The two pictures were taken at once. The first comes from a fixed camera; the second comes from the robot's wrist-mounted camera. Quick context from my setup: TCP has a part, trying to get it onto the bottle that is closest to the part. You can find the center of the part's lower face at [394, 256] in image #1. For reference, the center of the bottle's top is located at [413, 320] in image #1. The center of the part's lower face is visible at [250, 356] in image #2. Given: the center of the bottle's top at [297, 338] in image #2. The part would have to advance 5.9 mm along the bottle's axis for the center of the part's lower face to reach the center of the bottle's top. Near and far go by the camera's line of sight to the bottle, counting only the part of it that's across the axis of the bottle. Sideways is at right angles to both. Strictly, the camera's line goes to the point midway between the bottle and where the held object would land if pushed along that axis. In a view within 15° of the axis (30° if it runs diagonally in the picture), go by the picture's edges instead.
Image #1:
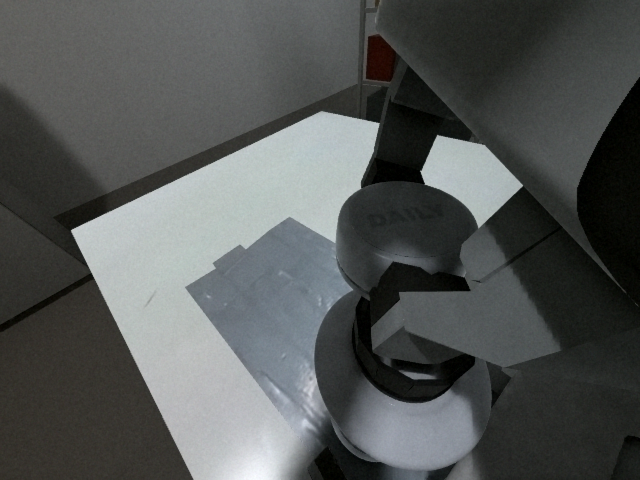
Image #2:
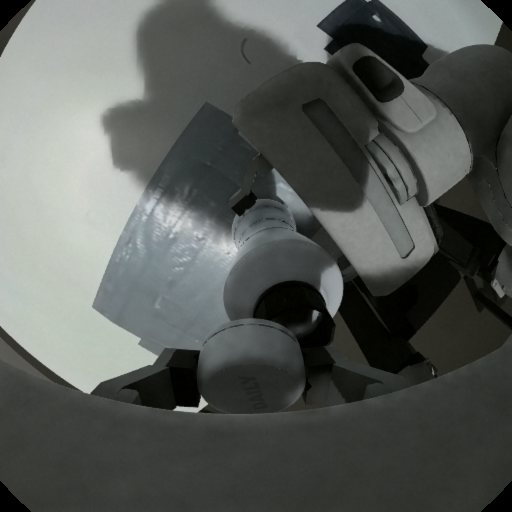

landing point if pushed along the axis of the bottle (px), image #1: [392, 266]
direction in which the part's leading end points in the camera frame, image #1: [0.07, 0.70, 0.71]
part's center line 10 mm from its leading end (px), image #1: [400, 235]
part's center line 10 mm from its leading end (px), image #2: [251, 375]
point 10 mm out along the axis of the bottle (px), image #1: [421, 304]
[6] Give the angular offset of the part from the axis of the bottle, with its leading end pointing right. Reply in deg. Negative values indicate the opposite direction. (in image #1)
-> 0
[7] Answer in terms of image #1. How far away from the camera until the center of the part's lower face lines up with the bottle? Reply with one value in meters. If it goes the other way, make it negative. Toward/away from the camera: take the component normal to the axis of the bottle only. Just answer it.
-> -0.0166
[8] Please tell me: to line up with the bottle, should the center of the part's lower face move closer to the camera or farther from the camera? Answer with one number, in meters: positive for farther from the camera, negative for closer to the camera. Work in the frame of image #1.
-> -0.0166
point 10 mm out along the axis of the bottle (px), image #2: [302, 354]
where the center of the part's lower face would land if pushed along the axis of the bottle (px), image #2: [250, 346]
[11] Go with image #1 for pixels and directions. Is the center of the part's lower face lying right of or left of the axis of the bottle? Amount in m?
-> 0.0115 m left
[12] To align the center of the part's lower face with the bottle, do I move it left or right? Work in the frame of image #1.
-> right
